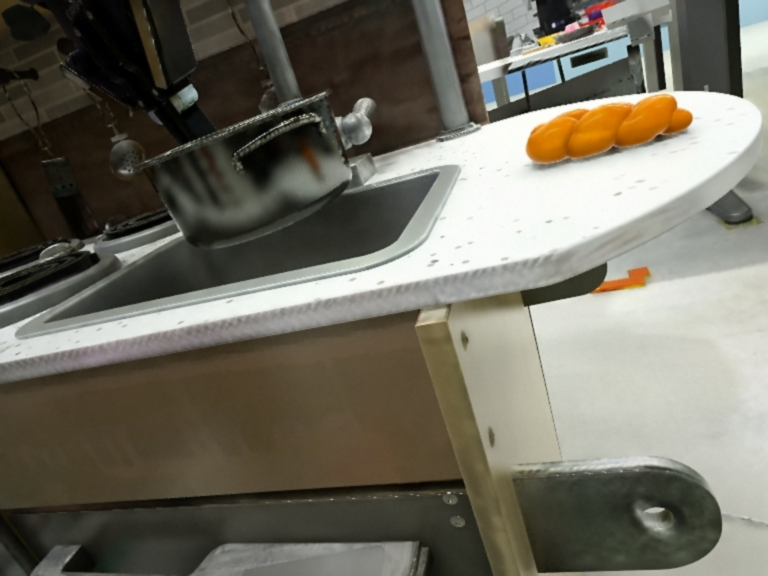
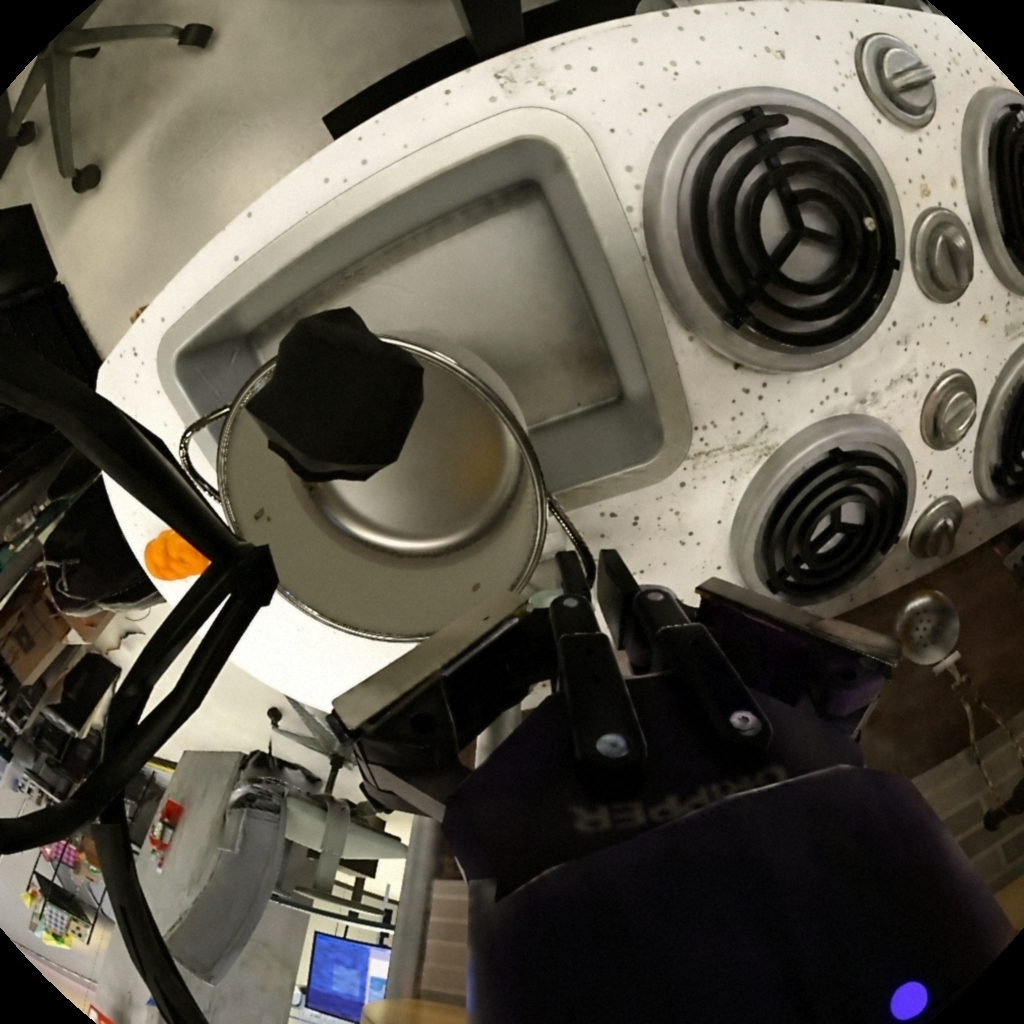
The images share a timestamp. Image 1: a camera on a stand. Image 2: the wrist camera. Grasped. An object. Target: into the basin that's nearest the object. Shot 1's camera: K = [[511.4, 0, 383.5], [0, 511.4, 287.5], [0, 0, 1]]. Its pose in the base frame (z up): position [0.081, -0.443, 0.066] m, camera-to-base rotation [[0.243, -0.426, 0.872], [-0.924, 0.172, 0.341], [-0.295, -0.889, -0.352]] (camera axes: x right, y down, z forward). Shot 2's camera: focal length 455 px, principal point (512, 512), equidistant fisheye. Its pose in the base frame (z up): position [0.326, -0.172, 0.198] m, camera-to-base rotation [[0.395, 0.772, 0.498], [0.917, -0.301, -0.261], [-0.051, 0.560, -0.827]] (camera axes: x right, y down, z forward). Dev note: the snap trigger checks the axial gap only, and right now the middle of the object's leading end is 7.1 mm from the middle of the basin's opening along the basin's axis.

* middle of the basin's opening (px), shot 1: (256, 239)
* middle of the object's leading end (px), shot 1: (275, 214)
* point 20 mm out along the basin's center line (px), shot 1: (244, 209)
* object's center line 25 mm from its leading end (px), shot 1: (259, 180)
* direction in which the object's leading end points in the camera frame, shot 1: [0.34, 0.86, 0.39]
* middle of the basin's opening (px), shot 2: (389, 393)
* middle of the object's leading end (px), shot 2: (406, 451)
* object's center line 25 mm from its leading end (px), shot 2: (392, 474)
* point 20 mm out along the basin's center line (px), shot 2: (375, 409)
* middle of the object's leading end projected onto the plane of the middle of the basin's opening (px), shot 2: (410, 444)
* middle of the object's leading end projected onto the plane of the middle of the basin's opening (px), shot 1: (279, 224)
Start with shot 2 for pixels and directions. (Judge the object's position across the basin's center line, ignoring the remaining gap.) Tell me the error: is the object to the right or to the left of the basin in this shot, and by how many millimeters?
To the right, 7.5 millimeters
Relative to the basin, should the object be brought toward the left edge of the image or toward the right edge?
It should be brought toward the left edge.
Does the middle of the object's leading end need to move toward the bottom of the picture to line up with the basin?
no
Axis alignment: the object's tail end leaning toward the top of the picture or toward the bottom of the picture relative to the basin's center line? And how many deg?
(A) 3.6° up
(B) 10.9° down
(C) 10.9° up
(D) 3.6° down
A
